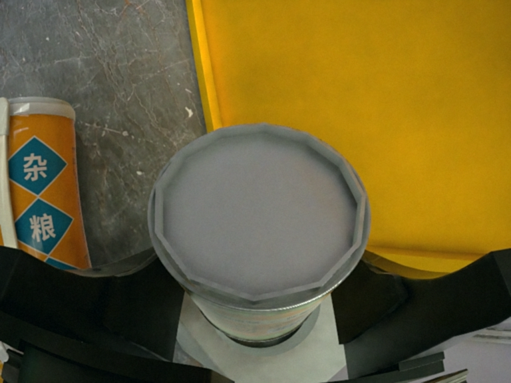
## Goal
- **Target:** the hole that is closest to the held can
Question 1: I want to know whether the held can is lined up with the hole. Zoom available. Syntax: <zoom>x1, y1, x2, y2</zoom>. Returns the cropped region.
<zoom>110, 73, 420, 383</zoom>
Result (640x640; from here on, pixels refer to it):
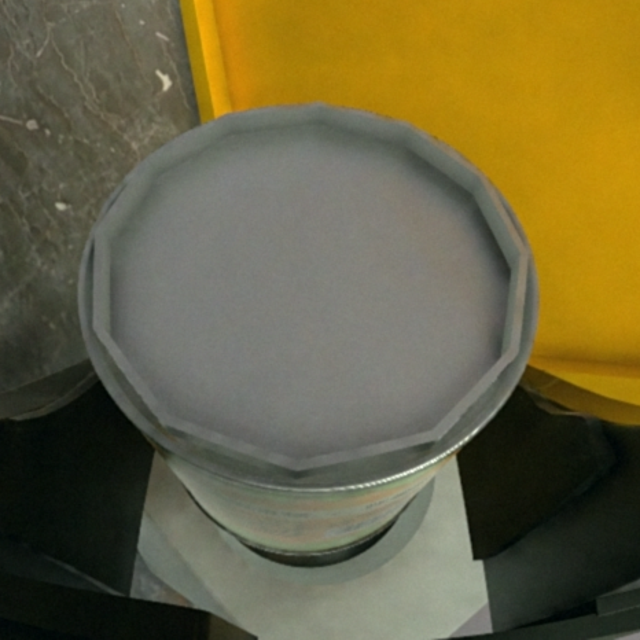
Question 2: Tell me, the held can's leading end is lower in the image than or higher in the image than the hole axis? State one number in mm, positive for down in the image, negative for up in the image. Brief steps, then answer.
Leading end at [302, 422], hole at [323, 473]
Gap along the axis ≈ 21.5 mm
Pushed straight in, it lands at [294, 422]
Its miss has a component of 51.9 px up in the image
Scale that way ≈ 3.0 px/mm
Offset = 51.9 / 3.0 = 17.3 mm
Answer: -17.3
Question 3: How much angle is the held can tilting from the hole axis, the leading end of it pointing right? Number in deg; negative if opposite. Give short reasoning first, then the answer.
Leading end at [302, 422]
50 mm back along its center line: [306, 345]
If it were straight, that would be at [335, 425]
The difference has a component of 25.8 px left
At about 4.88 px/mm, that's 25.8 / 4.88 = 5.3 mm
Its rear end leans asin(5.3 / 50) = 6° that way, so its leading end points right
Answer: 6
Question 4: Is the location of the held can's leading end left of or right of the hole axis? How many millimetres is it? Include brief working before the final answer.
Leading end at [302, 422], hole at [323, 473]
Gap along the axis ≈ 21.5 mm
Pushed straight in, it lands at [294, 422]
Its miss has a component of 28.7 px left
Scale that way ≈ 3.04 px/mm
Offset = 28.7 / 3.04 = 9.4 mm
Answer: Left, 9.4 mm
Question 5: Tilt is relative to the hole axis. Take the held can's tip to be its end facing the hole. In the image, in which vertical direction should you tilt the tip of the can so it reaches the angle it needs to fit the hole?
Up
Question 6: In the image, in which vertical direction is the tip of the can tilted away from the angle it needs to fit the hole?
Down
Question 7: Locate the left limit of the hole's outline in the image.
[202, 473]
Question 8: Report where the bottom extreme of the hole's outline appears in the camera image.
[322, 585]
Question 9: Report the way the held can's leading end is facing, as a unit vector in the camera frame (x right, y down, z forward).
[-0.01, 0.61, 0.79]
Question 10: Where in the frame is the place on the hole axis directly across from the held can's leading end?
[335, 481]
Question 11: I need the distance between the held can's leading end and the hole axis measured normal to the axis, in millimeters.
19.7 mm
